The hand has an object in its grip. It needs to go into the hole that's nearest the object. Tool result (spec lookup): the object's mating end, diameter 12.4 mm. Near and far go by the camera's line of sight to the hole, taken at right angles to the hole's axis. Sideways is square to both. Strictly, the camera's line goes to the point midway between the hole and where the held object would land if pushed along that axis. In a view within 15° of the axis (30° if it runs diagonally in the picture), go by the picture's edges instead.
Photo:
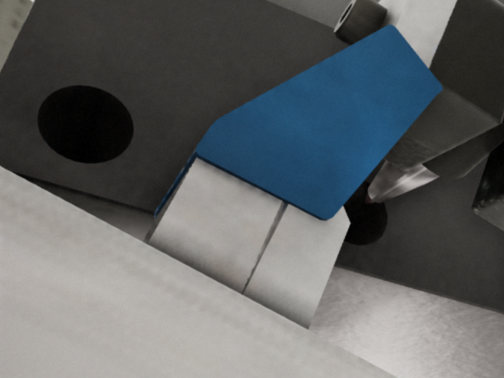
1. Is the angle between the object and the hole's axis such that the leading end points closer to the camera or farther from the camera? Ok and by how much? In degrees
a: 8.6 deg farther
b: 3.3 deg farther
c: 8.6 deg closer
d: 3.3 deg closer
d

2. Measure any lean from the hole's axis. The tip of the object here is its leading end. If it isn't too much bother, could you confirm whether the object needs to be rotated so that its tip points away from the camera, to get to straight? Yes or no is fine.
Yes

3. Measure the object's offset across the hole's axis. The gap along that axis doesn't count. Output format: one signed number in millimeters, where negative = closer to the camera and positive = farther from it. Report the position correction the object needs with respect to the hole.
-3
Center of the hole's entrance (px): (353, 208)
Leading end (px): (366, 202)
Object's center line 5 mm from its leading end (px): (383, 188)
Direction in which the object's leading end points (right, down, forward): [-0.44, 0.47, 0.77]
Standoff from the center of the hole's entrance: 0 mm
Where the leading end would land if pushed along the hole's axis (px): (365, 202)
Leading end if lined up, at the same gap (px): (354, 207)
